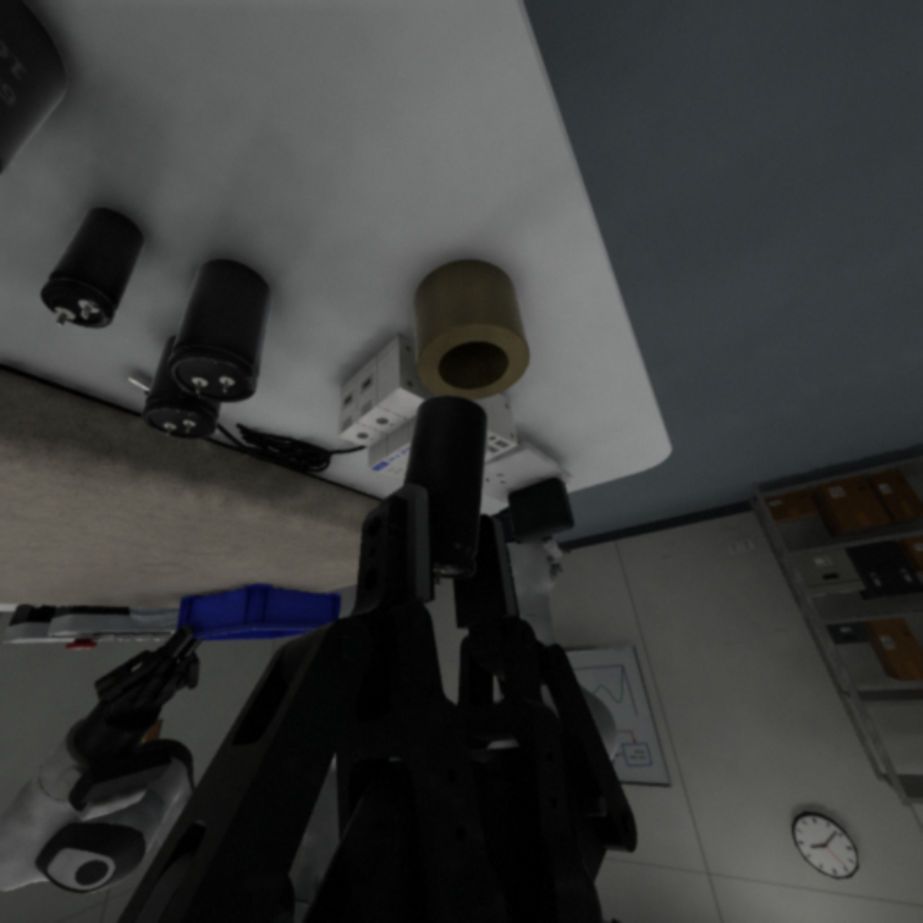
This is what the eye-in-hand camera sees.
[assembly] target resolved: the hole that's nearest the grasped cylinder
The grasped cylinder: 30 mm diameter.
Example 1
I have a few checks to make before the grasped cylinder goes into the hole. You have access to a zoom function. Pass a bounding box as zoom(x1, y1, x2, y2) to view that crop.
zoom(270, 220, 660, 610)
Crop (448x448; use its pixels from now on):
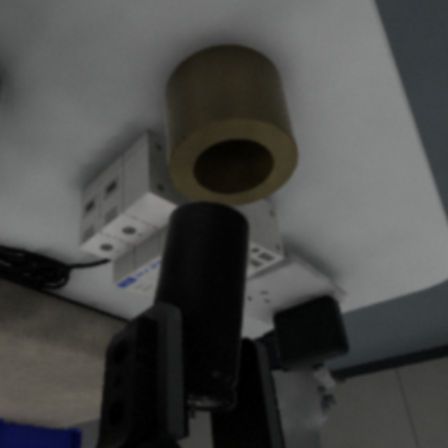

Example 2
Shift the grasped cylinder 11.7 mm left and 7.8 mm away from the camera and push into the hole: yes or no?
No. That move goes the wrong way. Swing the grasped cylinder's tail end 11.4° right, pivoting on its leading end. Shift the grasped cylinder 11.7 mm right and 7.8 mm away from the camera. Then slide it straight in.
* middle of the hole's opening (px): (233, 168)
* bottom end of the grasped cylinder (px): (209, 223)
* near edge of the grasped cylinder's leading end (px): (205, 199)
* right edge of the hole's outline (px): (273, 163)
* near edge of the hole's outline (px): (231, 139)
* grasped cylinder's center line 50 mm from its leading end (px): (192, 358)
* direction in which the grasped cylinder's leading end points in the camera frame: [0.10, -0.90, 0.42]
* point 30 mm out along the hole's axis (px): (242, 230)
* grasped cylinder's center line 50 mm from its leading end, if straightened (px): (223, 357)
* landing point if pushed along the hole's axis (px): (203, 159)
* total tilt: 11.4°
